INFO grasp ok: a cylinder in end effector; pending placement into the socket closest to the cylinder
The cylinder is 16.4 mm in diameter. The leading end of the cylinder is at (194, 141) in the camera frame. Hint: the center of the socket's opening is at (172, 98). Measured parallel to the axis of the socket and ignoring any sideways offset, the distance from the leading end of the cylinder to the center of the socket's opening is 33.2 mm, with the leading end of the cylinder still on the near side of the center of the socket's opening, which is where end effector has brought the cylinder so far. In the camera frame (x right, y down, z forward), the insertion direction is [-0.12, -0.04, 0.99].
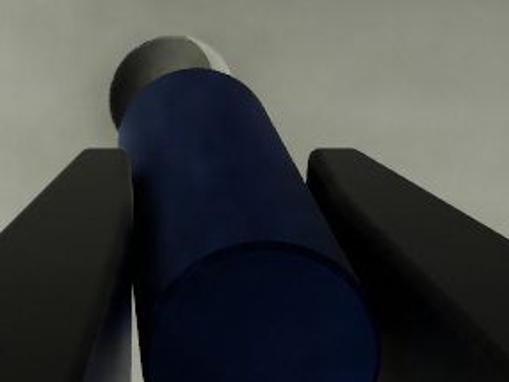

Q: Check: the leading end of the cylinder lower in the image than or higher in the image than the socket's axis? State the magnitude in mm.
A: 0 mm

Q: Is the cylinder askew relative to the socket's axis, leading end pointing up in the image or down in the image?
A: up

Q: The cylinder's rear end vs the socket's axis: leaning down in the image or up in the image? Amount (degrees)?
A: down, 8°
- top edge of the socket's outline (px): (172, 35)
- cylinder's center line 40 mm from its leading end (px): (244, 301)
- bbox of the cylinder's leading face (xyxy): [118, 67, 271, 214]
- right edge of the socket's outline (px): (234, 97)
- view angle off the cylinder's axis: 18°
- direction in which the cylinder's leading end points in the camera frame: [-0.04, -0.18, 0.98]
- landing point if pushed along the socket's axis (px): (149, 101)
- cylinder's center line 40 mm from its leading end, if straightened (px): (291, 229)
